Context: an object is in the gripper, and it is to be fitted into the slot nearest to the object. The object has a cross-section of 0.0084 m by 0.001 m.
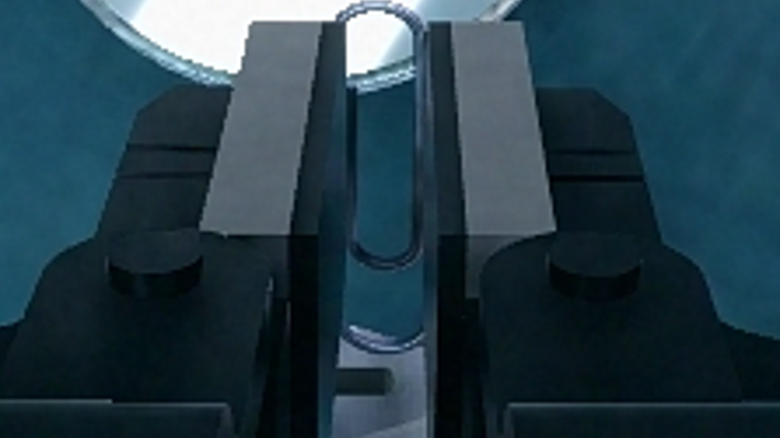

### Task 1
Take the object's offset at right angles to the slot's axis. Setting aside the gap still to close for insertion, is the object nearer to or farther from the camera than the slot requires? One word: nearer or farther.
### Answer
farther
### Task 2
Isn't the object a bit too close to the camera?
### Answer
No
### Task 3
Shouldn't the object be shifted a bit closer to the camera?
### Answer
Yes
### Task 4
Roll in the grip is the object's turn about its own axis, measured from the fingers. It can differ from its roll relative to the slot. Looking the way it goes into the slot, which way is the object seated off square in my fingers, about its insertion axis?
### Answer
Clockwise
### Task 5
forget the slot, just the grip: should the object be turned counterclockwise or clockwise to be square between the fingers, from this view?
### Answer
counterclockwise
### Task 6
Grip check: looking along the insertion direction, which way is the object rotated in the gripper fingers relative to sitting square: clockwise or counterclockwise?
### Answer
Clockwise
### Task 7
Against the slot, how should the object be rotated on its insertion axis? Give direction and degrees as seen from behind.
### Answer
Anticlockwise 7°
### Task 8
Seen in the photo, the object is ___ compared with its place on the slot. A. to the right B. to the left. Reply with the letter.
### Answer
A
